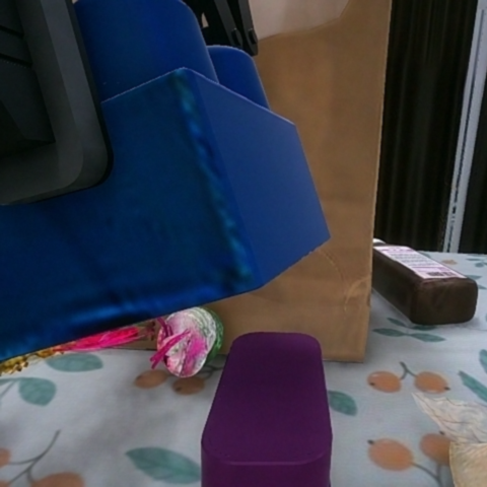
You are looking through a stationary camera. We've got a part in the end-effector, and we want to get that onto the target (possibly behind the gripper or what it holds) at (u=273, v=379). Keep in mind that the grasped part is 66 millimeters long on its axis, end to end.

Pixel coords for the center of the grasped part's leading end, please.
(191, 289)
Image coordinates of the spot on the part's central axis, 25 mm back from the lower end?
(157, 191)
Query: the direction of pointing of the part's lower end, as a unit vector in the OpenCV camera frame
[0.30, 0.95, 0.08]
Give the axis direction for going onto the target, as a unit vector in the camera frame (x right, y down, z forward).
[-0.06, 0.97, 0.22]
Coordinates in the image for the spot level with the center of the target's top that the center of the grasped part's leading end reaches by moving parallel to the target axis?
(191, 375)
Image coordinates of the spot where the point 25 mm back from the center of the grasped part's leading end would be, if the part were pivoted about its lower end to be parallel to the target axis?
(190, 187)
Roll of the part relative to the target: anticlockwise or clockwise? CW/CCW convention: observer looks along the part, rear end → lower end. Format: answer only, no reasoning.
clockwise
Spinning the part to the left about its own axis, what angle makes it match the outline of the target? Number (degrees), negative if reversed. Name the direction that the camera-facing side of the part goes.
-15
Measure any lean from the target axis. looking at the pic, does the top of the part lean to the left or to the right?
left
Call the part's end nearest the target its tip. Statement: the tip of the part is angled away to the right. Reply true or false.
true
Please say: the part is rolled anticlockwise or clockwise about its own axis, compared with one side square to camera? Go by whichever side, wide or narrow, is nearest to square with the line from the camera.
clockwise
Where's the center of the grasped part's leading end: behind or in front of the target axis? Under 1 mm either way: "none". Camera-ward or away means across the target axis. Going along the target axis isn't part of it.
behind
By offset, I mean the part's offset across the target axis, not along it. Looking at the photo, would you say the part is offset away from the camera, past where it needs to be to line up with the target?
Yes
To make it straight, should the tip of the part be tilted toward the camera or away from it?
The tip should be tilted 12° away from the camera.
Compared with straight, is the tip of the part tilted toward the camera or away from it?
The tip is tilted 12° toward the camera.
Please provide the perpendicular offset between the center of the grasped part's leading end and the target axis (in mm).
21.0
